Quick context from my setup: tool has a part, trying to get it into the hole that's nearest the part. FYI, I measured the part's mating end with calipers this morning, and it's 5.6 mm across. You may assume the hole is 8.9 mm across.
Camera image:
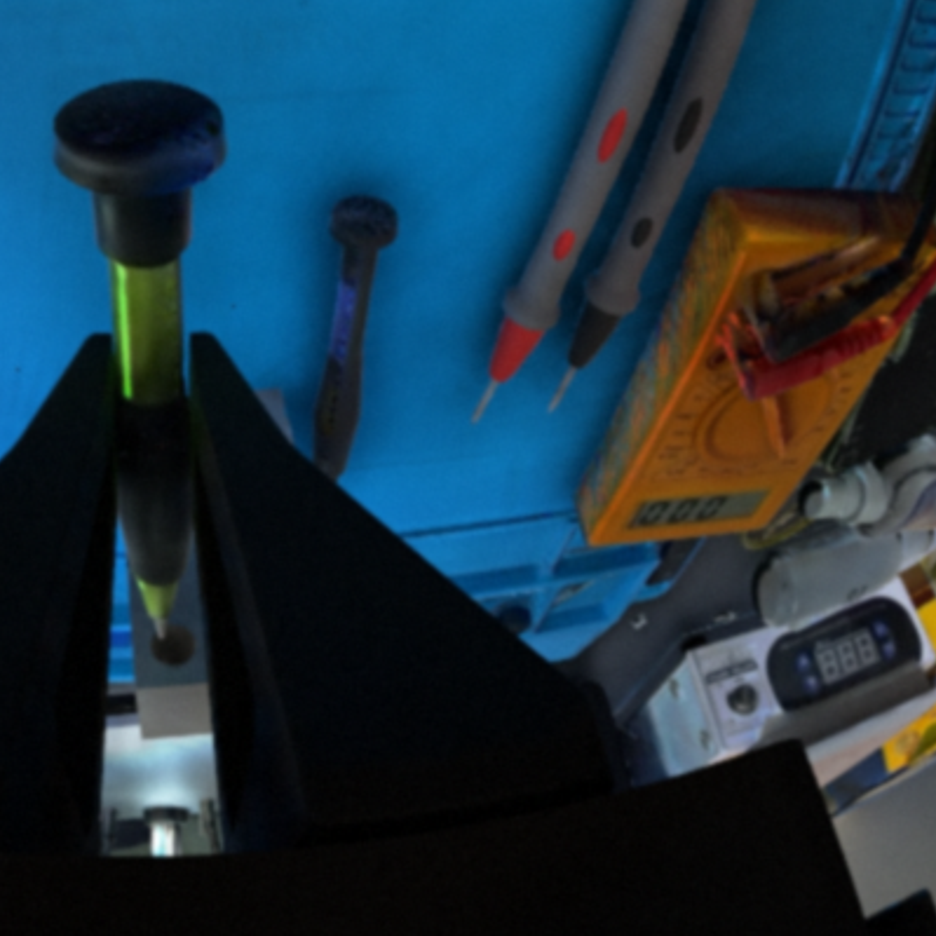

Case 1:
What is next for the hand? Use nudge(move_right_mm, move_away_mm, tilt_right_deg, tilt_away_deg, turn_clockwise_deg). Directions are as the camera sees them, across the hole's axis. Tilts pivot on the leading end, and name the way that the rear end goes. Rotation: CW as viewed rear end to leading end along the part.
nudge(2.1, -0.5, 0, -1, 0)
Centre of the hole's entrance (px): [173, 644]
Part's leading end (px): [161, 636]
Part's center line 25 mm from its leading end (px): [158, 570]
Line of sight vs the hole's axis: 25.1°
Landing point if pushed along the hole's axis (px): [162, 643]
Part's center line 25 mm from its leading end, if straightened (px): [158, 572]
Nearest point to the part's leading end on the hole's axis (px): [172, 637]
